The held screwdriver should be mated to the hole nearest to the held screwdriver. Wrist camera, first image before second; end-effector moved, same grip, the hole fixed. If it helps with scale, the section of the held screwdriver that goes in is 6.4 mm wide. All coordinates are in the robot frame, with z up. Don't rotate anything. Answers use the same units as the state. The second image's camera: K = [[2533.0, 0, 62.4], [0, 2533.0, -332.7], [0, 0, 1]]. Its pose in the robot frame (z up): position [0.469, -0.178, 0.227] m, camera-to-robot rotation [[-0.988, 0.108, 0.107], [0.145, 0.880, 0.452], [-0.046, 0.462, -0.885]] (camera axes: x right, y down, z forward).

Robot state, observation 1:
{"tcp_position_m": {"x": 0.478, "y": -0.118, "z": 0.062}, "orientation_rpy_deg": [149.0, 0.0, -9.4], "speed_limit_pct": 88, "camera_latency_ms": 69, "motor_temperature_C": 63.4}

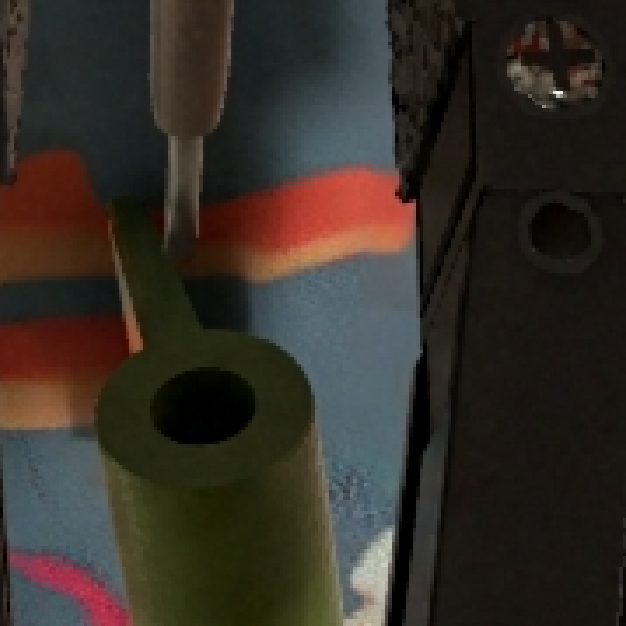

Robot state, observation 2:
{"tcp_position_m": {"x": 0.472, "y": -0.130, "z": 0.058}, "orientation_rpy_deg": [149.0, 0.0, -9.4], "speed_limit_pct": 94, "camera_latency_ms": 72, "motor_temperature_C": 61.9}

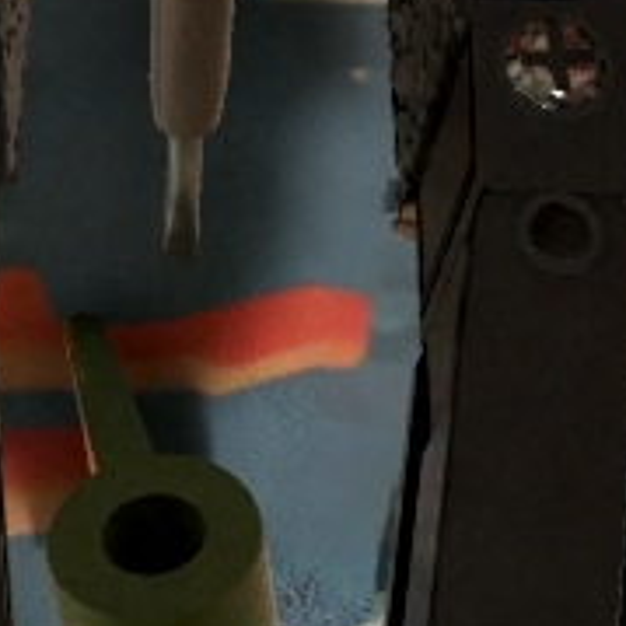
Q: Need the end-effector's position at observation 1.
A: {"x": 0.478, "y": -0.118, "z": 0.062}
